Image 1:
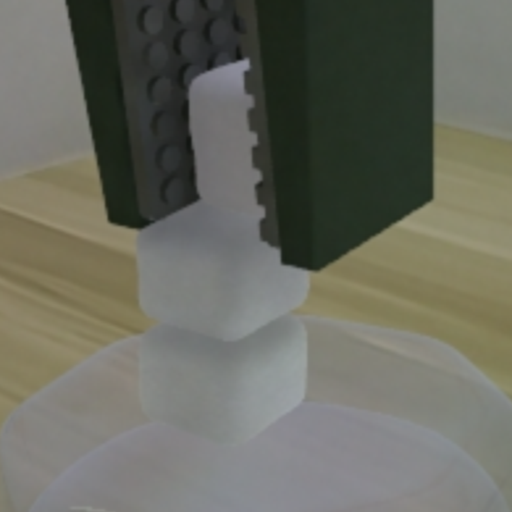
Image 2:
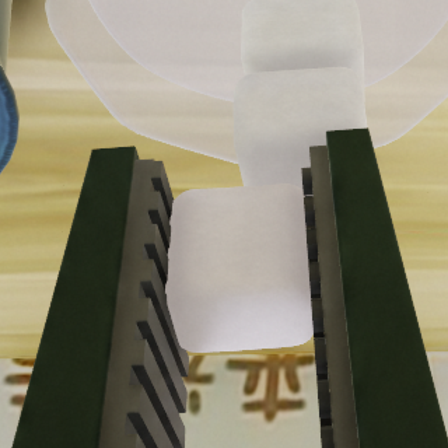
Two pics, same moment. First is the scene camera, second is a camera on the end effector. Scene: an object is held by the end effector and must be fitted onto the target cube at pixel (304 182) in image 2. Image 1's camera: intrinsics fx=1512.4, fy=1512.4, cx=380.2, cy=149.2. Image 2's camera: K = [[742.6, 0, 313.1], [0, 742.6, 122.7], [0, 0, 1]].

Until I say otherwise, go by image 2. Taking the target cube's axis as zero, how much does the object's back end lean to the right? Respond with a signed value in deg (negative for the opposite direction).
1
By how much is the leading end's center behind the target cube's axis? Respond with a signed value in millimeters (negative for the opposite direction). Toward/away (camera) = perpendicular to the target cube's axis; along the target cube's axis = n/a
1.6
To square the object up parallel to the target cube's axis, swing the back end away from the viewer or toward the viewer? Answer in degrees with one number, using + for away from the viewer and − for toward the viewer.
3
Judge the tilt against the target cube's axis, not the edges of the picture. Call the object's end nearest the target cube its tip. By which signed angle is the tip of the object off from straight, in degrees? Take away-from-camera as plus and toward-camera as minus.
+3°
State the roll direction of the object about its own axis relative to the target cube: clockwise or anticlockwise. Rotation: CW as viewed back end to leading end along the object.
Clockwise
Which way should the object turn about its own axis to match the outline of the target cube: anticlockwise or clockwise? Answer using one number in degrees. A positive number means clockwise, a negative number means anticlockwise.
-3
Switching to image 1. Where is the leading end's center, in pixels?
(277, 204)
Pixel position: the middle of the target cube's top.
(221, 214)
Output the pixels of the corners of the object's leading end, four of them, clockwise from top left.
(193, 209), (262, 177), (361, 199), (293, 234)
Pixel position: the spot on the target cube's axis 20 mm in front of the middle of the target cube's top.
(215, 52)
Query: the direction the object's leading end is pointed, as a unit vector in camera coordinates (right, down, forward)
[0.06, 0.94, 0.32]
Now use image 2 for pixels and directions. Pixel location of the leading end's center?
(242, 208)
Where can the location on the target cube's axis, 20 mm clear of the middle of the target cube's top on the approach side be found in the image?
(312, 338)
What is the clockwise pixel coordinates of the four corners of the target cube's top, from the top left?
(236, 150), (365, 141), (364, 210), (251, 218)
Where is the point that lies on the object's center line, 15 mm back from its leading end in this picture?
(243, 321)
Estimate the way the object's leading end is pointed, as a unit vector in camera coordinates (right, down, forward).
[-0.07, -0.75, 0.66]
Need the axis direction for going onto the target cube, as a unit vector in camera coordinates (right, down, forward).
[-0.05, -0.78, 0.62]
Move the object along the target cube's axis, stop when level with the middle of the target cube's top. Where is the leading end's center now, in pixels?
(243, 191)
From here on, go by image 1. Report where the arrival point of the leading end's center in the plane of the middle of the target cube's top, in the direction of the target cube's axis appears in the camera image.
(277, 224)
